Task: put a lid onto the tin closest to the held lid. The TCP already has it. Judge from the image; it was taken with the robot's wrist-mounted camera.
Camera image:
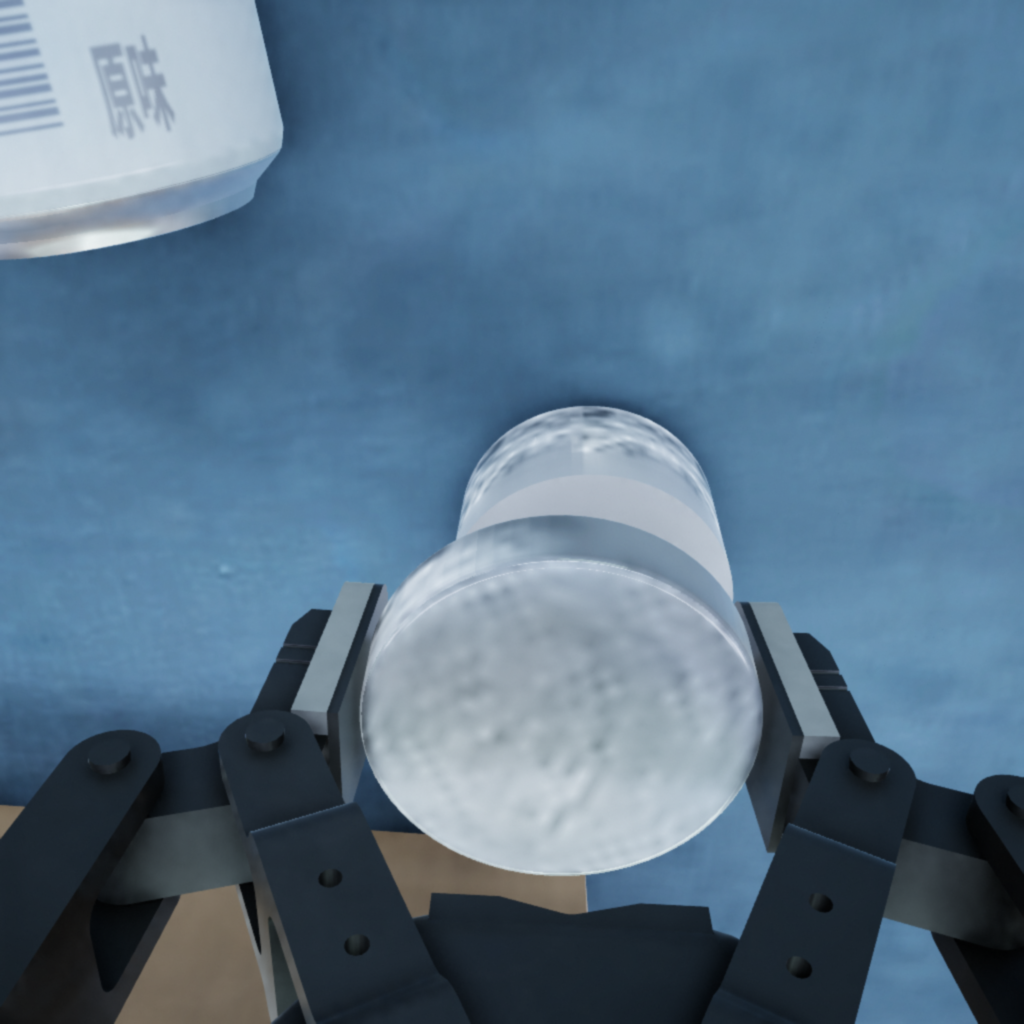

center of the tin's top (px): (588, 602)
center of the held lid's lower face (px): (559, 683)
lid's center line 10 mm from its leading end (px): (559, 724)
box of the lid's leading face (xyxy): [368, 515, 752, 824]
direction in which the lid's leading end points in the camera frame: [0.03, -0.46, 0.89]
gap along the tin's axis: 43.0 mm
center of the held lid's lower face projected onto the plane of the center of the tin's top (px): (561, 547)
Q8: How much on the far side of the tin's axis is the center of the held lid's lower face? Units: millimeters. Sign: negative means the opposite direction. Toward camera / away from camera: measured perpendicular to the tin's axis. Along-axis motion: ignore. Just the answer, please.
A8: -13.0
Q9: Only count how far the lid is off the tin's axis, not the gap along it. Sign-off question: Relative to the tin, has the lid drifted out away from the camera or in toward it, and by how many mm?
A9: In toward the camera, 13.0 mm
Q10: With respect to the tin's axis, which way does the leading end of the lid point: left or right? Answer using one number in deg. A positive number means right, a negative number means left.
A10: -1
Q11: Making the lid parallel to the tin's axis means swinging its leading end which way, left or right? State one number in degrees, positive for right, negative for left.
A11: 1
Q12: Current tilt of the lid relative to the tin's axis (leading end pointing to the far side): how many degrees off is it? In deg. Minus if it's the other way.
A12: 1
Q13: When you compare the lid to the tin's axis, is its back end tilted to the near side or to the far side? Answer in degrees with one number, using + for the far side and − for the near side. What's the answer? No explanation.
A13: -1
